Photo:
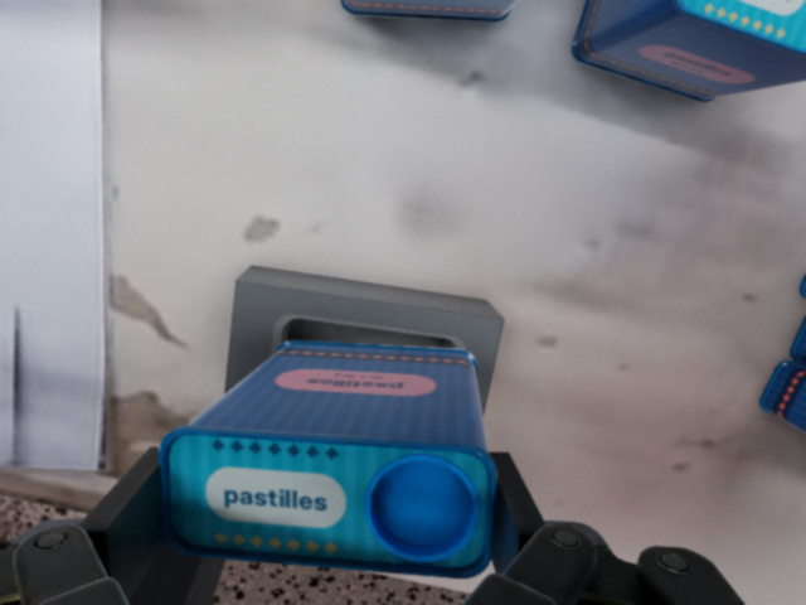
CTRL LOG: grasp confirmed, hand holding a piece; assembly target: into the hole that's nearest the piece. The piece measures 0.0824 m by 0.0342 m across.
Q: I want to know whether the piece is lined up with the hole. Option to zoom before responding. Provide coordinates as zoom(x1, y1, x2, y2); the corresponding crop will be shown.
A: zoom(130, 145, 590, 605)
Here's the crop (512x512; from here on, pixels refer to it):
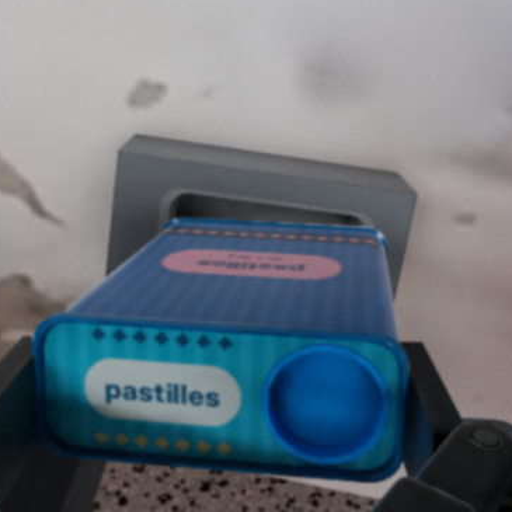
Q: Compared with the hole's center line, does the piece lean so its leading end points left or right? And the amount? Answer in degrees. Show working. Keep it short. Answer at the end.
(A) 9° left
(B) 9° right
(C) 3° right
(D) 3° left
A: Leading end at [272, 266]
50 mm back along its center line: [249, 321]
If it were straight, that would be at [278, 334]
The difference has a component of 28.3 px left
At about 3.5 px/mm, that's 28.3 / 3.5 = 8.1 mm
Its rear end leans asin(8.1 / 50) = 9° that way, so its leading end points right
Answer: B
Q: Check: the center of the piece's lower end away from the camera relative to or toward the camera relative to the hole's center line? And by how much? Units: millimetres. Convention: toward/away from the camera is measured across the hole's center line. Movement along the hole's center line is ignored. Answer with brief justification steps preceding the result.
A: Leading end at [272, 266], hole at [265, 244]
Gap along the axis ≈ 39.8 mm
Pushed straight in, it lands at [269, 230]
Its miss has a component of 13.1 px toward the camera
Scale that way ≈ 2.19 px/mm
Offset = 13.1 / 2.19 = 6.0 mm
Answer: 6.0 mm toward
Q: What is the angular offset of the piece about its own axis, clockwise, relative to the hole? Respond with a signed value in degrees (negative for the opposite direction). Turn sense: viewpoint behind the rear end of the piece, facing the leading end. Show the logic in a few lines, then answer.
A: Across its leading end, its midline runs from [162, 260] to [385, 273]
Matched to the hole, that would run from [163, 246] to [383, 287]
So it's rolled about 8° counterclockwise
Answer: -8
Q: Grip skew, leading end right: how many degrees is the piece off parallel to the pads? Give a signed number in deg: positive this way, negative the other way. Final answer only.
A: 7
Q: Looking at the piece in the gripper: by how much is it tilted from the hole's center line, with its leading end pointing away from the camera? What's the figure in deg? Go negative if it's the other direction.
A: 5
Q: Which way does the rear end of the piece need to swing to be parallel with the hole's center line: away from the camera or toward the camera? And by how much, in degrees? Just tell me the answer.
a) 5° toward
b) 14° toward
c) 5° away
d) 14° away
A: c
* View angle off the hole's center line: 21°
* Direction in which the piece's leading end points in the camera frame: [0.08, -0.16, 0.98]
